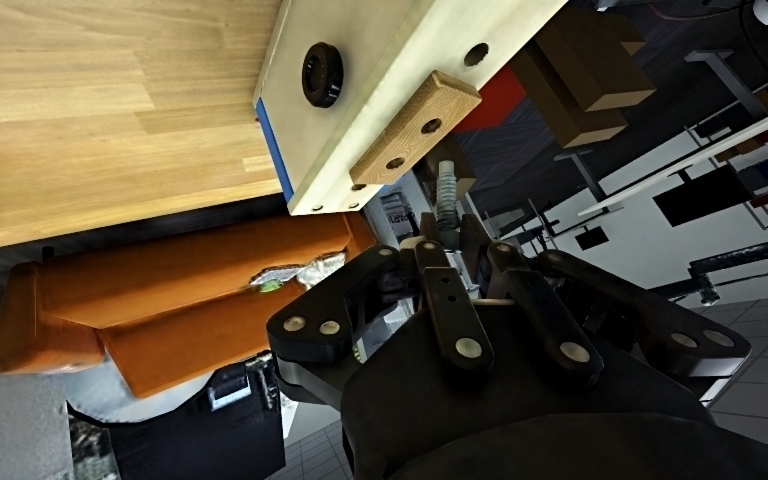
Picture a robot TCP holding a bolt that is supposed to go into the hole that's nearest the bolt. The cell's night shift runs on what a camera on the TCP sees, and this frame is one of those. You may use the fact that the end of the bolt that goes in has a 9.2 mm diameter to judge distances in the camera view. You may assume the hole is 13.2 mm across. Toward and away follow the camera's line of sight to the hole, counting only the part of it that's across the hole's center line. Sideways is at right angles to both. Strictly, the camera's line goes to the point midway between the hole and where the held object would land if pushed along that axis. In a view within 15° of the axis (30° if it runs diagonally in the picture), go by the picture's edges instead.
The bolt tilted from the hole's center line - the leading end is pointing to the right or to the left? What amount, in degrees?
right, 23.6°
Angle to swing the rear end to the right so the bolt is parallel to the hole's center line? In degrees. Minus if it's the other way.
23.6
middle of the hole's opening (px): (431, 126)
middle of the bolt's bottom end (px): (446, 163)
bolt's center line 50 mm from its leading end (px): (446, 248)
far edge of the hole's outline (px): (433, 131)
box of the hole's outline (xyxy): [421, 118, 441, 134]
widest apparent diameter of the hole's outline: 23 px
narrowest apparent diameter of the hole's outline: 11 px
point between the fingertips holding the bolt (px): (445, 229)
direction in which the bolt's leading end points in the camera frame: [0.03, -0.98, 0.18]
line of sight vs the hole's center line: 60.7°
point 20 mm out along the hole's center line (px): (445, 154)
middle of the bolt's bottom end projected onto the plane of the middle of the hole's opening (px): (428, 128)
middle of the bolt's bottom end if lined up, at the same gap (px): (449, 161)
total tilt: 24.1°
